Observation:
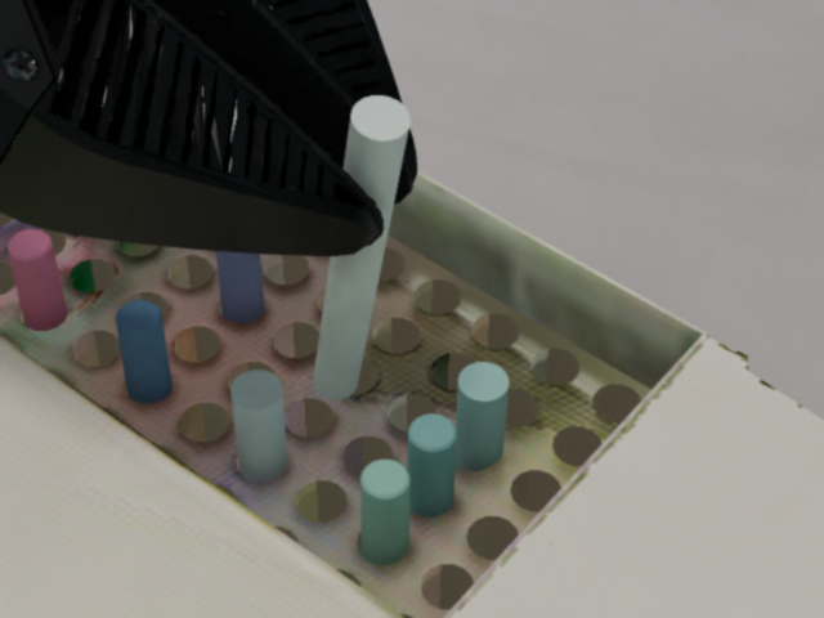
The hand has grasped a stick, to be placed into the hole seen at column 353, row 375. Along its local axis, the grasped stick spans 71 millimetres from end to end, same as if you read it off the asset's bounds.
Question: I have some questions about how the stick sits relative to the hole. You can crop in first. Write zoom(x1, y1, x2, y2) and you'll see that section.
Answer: zoom(180, 210, 440, 470)
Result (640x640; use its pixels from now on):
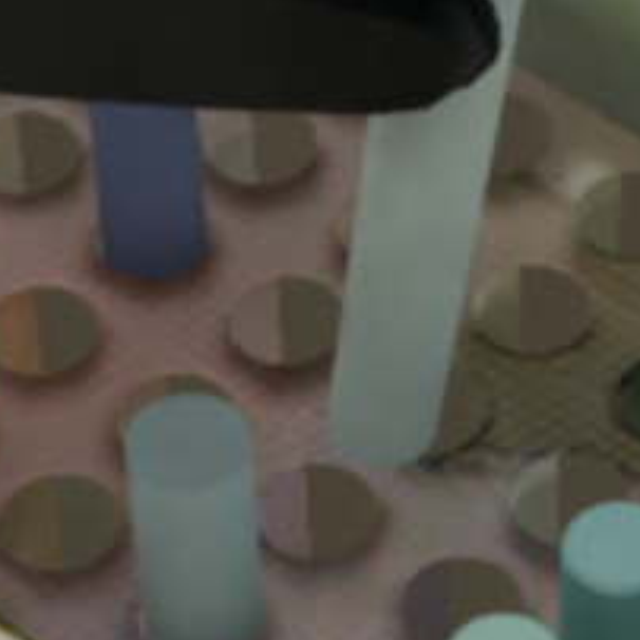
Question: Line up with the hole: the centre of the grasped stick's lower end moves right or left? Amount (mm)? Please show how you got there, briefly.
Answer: Bottom at [381, 424], hole at [427, 408]
Gap along the axis ≈ 7.0 mm
Pushed straight in, it lands at [383, 486]
Its miss has a component of 45.5 px left
Scale that way ≈ 13.69 px/mm
Offset = 45.5 / 13.69 = 3.3 mm
So: 3.3 mm right
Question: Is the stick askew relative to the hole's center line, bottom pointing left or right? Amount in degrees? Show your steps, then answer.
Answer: Bottom at [381, 424]
30 mm back along its center line: [423, 181]
If it were straight, that would be at [371, 135]
The difference has a component of 50.2 px right
At about 15.22 px/mm, that's 50.2 / 15.22 = 3.3 mm
Its back end leans asin(3.3 / 30) = 6° that way, so its bottom points left
So: 6° left
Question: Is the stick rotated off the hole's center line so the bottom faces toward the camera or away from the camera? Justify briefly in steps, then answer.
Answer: Bottom at [381, 424]
30 mm back along its center line: [423, 181]
If it were straight, that would be at [371, 135]
The difference has a component of 42.6 px toward the camera
At about 11.1 px/mm, that's 42.6 / 11.1 = 3.8 mm
Its back end leans asin(3.8 / 30) = 7° that way, so its bottom points away from the camera
So: away
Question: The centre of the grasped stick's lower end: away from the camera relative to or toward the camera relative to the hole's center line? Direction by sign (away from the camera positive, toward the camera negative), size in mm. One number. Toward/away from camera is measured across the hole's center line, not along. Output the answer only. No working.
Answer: -7.2
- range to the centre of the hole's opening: 31.2 cm
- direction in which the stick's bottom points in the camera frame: [-0.13, 0.57, 0.81]
